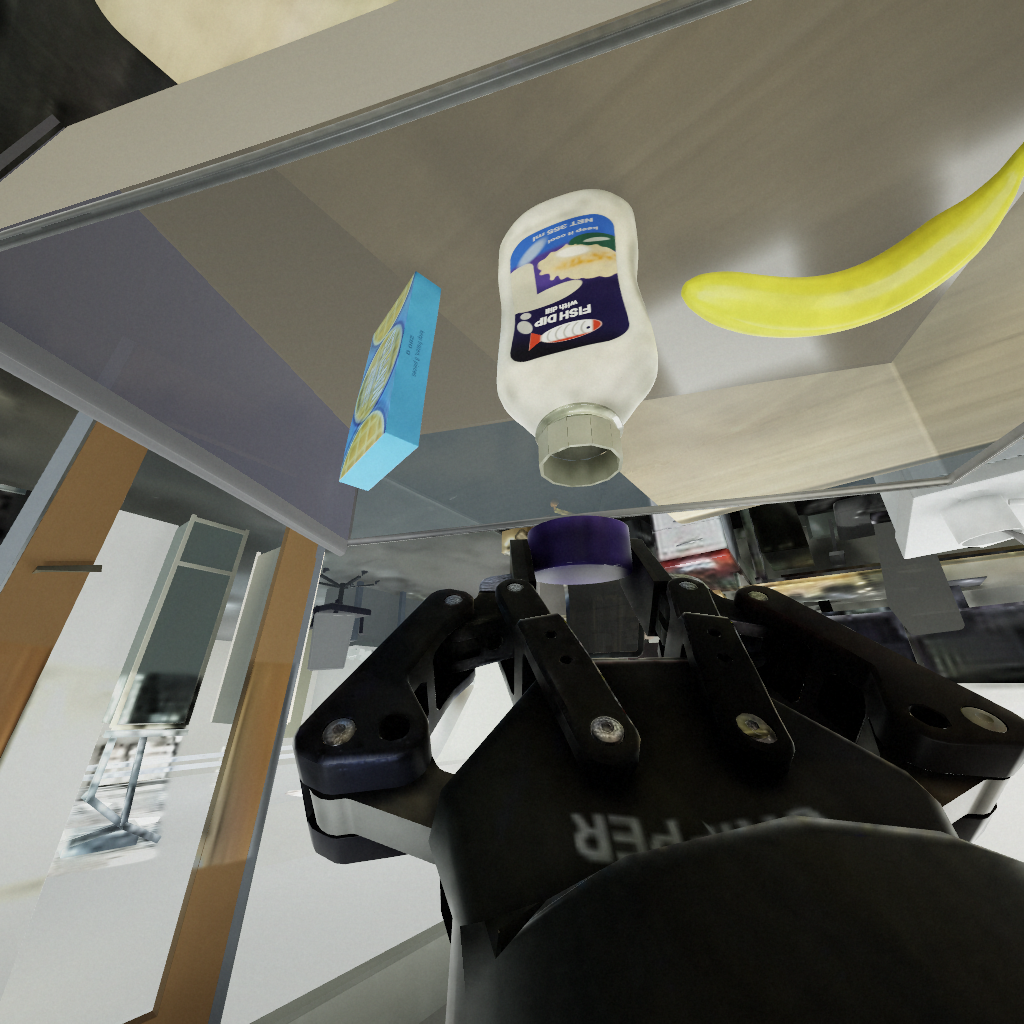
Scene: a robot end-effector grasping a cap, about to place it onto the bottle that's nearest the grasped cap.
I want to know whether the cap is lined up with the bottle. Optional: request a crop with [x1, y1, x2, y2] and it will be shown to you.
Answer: [480, 400, 700, 620]
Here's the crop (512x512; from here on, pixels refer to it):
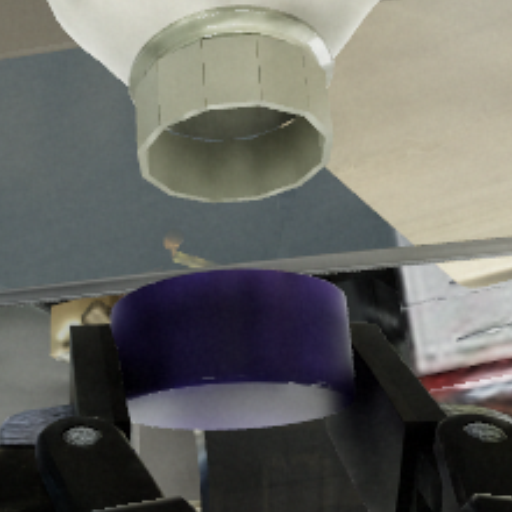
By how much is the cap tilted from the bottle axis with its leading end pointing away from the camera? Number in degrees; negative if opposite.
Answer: -5
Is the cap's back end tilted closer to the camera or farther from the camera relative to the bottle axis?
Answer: farther
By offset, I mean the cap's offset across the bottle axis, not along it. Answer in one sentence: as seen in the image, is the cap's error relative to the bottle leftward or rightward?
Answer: Its error is leftward.
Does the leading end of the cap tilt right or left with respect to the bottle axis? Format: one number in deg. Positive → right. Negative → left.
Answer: 0
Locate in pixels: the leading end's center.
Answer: [224, 307]
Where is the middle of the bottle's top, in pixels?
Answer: [234, 157]
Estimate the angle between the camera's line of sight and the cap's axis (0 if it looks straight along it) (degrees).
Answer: 73°
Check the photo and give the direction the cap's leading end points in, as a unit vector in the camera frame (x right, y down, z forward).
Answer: [-0.02, -0.94, 0.34]
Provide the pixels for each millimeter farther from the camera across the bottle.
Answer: 2.8
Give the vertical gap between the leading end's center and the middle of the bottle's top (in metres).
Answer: 0.030 m
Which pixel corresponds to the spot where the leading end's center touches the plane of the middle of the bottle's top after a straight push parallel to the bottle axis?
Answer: [214, 157]
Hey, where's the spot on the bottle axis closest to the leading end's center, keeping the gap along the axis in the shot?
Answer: [246, 307]
